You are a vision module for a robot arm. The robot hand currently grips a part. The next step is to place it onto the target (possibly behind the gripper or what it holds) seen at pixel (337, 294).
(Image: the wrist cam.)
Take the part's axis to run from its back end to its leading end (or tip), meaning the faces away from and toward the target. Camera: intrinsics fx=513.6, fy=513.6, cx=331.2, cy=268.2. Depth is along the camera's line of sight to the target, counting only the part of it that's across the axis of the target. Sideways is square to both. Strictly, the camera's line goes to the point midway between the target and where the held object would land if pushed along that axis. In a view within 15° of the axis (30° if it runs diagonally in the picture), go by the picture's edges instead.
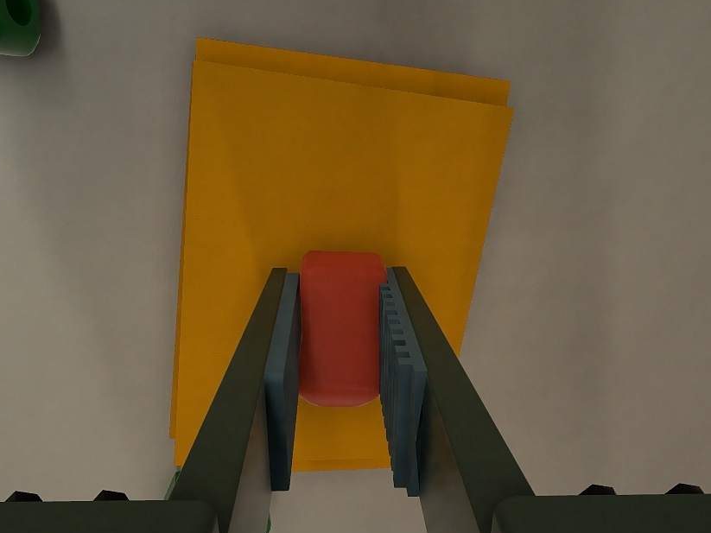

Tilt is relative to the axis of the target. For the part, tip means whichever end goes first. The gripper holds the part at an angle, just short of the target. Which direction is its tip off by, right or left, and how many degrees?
Right, 12 degrees
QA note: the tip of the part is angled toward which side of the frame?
Right
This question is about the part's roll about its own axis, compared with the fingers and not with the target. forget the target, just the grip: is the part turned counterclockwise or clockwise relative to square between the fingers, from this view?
clockwise
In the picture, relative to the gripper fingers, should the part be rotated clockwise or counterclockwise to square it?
It should be rotated counterclockwise.
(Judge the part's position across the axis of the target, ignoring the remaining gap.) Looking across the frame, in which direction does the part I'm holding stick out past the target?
To the left.
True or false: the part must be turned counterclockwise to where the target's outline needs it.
False
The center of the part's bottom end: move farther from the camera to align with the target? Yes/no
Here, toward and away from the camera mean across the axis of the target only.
No
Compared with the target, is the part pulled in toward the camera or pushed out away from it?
Pushed out
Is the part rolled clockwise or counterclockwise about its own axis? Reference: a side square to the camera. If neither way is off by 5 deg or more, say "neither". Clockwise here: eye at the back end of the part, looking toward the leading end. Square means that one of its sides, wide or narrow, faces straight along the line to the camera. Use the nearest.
Clockwise
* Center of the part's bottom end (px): (338, 316)
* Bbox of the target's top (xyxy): [175, 67, 505, 465]
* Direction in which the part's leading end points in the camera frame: [-0.02, -0.40, 0.92]
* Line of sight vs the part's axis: 29 deg
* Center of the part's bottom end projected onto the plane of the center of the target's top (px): (334, 308)
